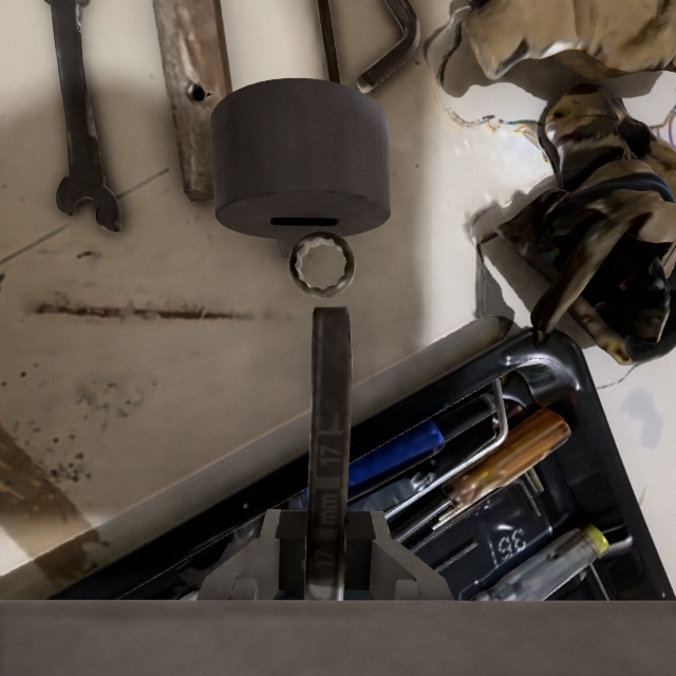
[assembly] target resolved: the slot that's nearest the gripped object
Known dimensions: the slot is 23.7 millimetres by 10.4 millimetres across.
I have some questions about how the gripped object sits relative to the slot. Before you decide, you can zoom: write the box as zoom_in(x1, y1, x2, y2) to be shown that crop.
zoom_in(200, 140, 500, 440)
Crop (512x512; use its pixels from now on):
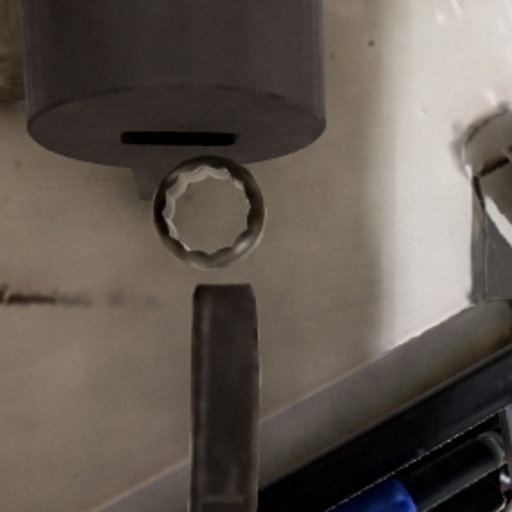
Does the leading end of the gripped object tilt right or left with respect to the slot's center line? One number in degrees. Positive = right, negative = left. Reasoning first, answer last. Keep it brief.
Leading end at (210, 157)
50 mm back along its center line: (204, 409)
If it were straight, that would be at (220, 408)
The difference has a component of 15.4 px left
At about 4.97 px/mm, that's 15.4 / 4.97 = 3.1 mm
Its back end leans asin(3.1 / 50) = 4° that way, so its leading end points right
So: 4
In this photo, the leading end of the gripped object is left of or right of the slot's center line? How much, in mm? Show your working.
Leading end at (210, 157), slot at (180, 139)
Gap along the axis ≈ 4.8 mm
Pushed straight in, it lands at (209, 132)
Its miss has a component of 29.9 px right
Scale that way ≈ 5.02 px/mm
Offset = 29.9 / 5.02 = 6.0 mm
So: right, 6.0 mm
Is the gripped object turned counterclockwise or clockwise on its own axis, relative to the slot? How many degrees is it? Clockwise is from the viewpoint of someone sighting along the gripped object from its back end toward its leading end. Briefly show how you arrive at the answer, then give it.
Across its leading end, its midline runs from (183, 157) to (238, 157)
Matched to the slot, that would run from (182, 155) to (238, 159)
So it's rolled about 16° counterclockwise
So: counterclockwise, 16°
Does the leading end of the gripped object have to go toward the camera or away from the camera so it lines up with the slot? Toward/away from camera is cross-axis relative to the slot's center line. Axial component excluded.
away
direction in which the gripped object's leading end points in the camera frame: [0.03, -1.00, -0.05]
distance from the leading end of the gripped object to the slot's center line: 7.5 mm
